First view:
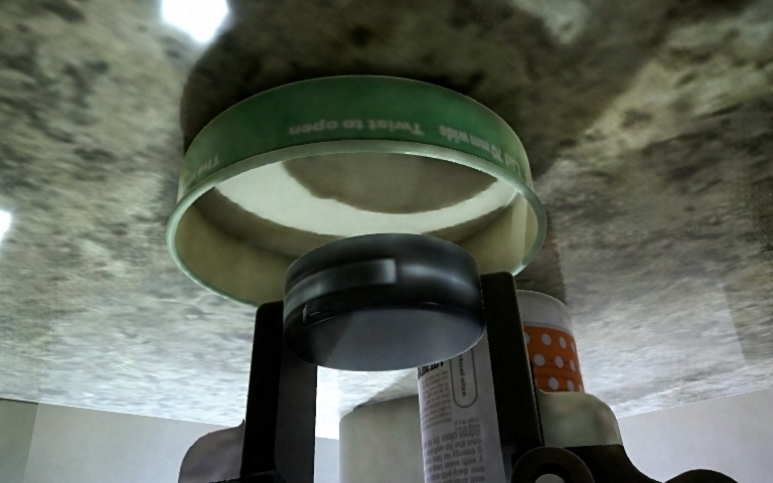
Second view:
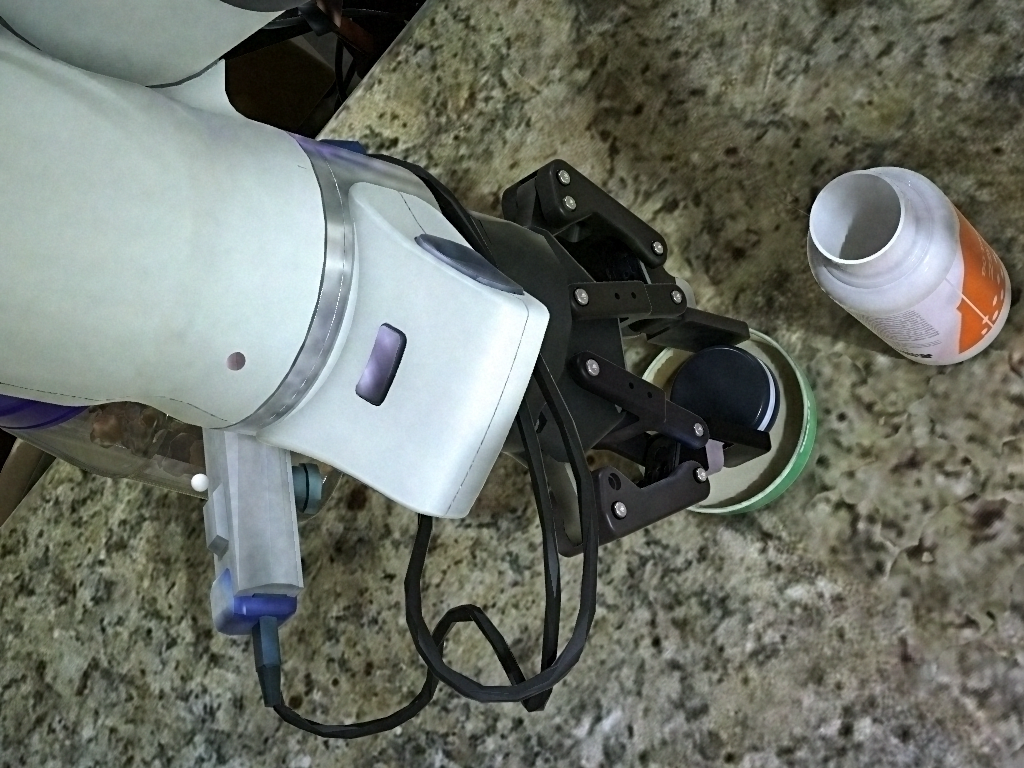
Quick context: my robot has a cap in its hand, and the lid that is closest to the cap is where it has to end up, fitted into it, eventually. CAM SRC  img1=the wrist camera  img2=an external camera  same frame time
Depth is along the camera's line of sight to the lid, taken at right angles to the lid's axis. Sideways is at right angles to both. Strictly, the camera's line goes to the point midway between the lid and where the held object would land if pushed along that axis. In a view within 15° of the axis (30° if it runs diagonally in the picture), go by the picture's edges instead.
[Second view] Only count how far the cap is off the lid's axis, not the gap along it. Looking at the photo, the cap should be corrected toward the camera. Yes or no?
No
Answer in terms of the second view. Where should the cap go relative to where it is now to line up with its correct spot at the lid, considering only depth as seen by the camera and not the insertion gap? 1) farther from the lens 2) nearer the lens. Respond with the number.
1
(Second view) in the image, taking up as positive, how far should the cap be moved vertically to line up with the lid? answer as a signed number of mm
-7.5 mm
